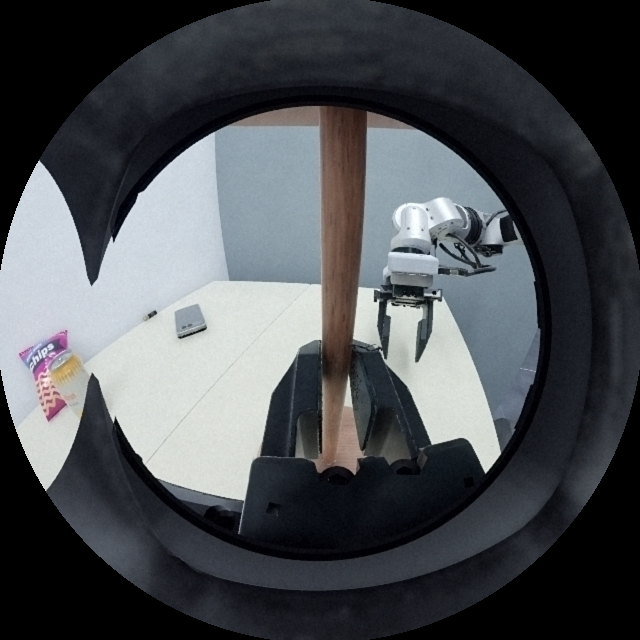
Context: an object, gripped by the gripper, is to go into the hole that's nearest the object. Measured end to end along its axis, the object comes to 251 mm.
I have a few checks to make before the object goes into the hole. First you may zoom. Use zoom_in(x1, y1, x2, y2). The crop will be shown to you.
zoom_in(290, 420, 390, 520)
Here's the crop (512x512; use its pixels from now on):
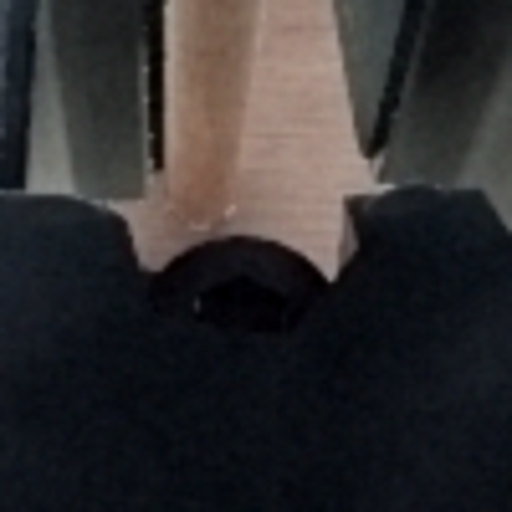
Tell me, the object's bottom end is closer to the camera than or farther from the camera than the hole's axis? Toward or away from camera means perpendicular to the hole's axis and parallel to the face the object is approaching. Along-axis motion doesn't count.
Closer
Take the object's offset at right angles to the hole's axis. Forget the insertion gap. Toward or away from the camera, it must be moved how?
Away from the camera
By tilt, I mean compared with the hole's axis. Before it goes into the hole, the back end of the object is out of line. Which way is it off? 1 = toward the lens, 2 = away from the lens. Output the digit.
1
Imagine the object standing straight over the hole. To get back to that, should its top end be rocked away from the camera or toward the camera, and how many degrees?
Away from the camera, 11 degrees.
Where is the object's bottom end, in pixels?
(200, 197)
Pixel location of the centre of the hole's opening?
(200, 197)
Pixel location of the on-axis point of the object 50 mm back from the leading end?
(208, 109)
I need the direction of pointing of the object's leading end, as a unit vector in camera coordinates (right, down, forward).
[0.01, 0.78, 0.62]
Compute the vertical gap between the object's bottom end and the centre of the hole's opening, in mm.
4.0 mm
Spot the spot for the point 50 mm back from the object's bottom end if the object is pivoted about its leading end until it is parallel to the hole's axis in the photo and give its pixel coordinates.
(197, 57)
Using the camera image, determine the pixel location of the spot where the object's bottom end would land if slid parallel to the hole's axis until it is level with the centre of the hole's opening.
(201, 206)
